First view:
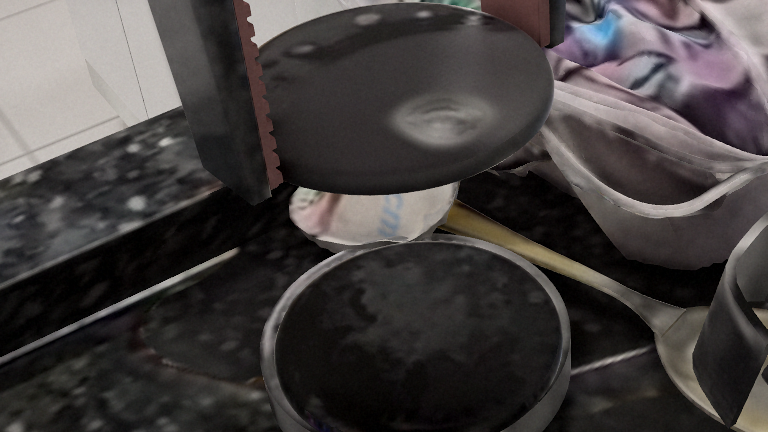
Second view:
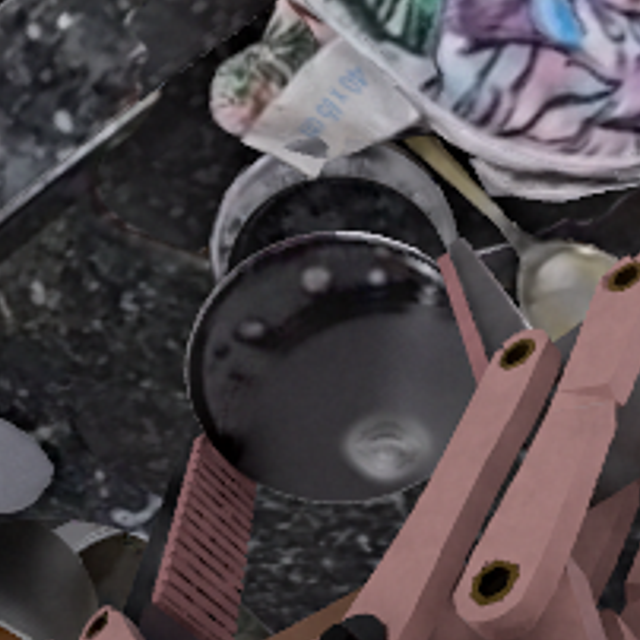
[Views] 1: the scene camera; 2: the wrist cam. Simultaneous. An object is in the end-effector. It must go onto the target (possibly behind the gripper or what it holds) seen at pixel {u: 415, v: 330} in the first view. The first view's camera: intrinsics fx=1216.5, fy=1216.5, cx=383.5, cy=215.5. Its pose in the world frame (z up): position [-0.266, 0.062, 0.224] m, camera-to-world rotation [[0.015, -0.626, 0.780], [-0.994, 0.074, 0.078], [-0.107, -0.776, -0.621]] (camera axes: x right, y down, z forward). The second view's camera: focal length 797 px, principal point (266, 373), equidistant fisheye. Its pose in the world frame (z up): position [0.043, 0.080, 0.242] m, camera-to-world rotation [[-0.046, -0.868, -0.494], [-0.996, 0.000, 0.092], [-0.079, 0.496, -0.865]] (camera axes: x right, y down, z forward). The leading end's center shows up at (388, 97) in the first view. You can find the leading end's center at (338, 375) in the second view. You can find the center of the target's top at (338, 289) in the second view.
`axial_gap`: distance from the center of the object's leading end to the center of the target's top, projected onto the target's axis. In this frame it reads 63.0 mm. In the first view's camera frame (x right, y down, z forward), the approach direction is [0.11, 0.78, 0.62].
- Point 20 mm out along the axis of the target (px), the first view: (408, 268)
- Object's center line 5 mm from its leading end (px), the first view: (386, 77)
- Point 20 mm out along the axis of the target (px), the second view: (338, 318)
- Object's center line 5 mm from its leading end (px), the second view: (338, 386)
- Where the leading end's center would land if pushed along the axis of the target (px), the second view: (338, 270)
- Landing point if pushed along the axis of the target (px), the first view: (415, 312)
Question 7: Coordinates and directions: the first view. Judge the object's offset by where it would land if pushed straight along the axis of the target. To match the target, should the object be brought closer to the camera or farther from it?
Closer
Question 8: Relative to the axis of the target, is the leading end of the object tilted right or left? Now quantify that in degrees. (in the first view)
Left, 1 degree
